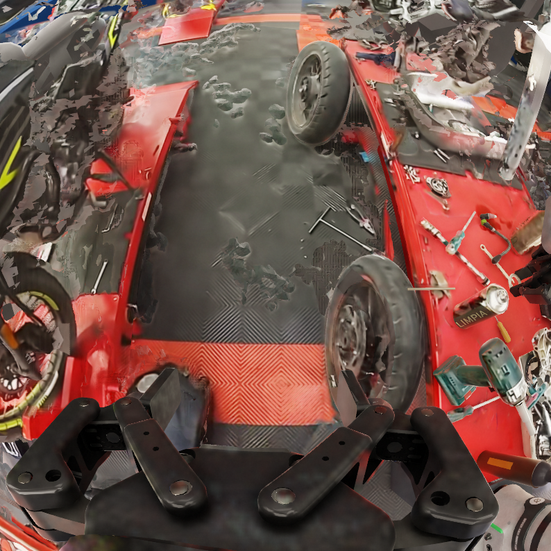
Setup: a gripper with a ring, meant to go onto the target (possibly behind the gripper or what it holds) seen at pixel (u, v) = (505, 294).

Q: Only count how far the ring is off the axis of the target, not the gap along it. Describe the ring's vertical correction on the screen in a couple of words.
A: Move it down
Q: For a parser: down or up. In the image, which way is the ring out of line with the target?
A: up
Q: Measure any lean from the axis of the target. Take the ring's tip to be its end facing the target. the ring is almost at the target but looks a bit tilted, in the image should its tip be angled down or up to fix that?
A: its tip should be angled down.
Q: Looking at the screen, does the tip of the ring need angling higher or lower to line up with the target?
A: Lower
